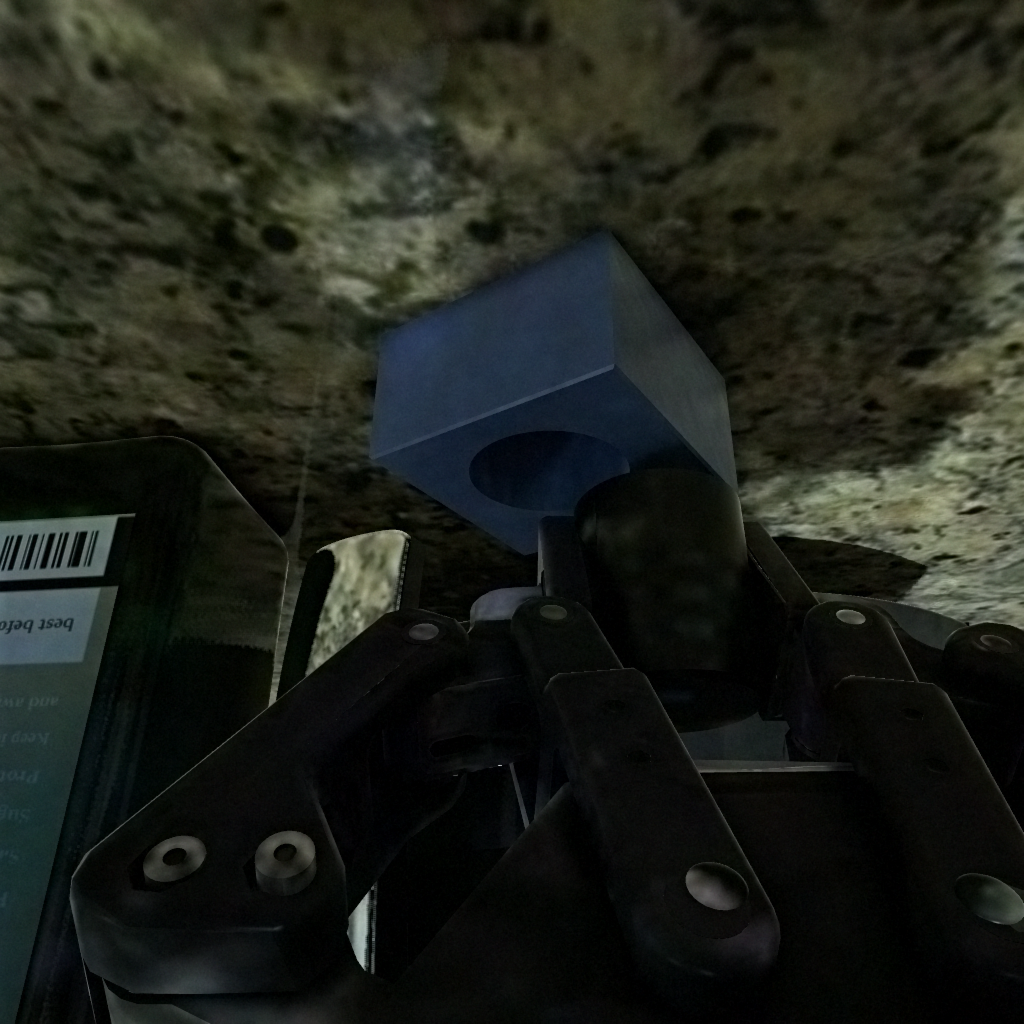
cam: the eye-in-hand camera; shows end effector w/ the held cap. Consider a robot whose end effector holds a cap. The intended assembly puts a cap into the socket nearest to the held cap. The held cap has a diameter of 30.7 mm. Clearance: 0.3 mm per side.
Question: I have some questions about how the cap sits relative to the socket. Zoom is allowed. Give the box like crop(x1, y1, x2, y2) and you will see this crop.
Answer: crop(400, 320, 1010, 930)
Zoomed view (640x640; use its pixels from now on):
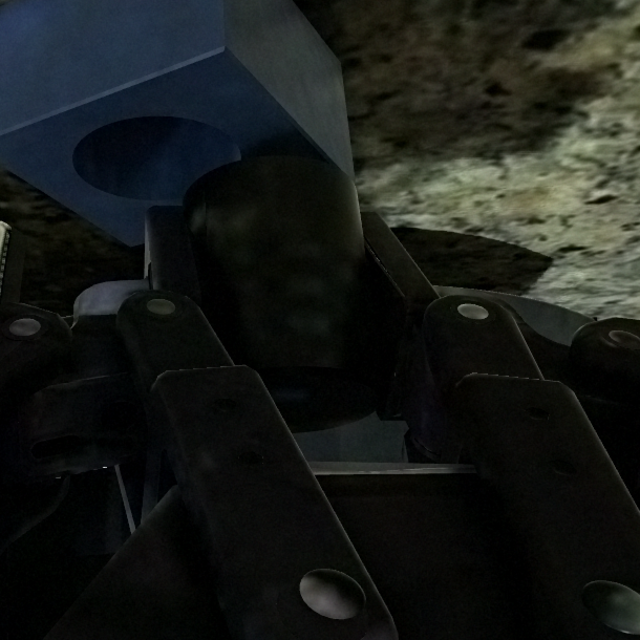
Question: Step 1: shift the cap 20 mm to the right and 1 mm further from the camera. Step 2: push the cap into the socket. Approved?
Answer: Not yet. That move goes the wrong way. Swing the cap's tail end 4° further from the camera, pivoting on its leading end. Move the cap 20 mm to the left and 1 mm further from the camera. Then slide it straight in.
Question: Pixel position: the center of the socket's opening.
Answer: (156, 161)
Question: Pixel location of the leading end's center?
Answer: (268, 203)
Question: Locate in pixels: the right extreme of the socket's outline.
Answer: (241, 158)
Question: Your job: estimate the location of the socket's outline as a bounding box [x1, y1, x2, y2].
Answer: [72, 116, 240, 200]
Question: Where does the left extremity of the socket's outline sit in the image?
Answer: (73, 165)
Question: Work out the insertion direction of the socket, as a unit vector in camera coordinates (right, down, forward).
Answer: [0.01, -0.89, 0.46]
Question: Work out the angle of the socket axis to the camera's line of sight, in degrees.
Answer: 60°
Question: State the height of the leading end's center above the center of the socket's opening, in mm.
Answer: 10 mm
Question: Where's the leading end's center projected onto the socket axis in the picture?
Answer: (156, 209)
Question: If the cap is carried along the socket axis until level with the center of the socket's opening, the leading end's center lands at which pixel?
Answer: (265, 154)
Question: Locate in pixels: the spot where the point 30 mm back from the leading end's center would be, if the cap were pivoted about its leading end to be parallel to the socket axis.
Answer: (280, 366)
